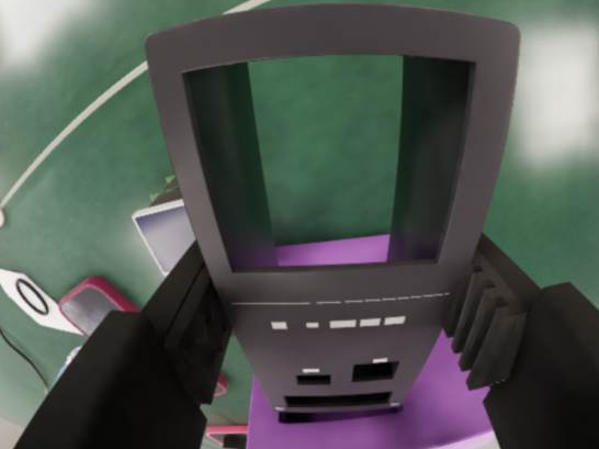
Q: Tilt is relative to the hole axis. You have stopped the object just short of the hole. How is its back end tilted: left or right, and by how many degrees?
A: Right, 3°

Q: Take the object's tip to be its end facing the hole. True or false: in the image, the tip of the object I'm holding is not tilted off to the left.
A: False

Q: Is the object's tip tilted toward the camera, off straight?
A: No.

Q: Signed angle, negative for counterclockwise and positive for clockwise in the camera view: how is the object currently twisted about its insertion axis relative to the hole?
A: 2°

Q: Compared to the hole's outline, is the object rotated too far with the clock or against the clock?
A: with

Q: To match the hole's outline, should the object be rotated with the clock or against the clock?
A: against
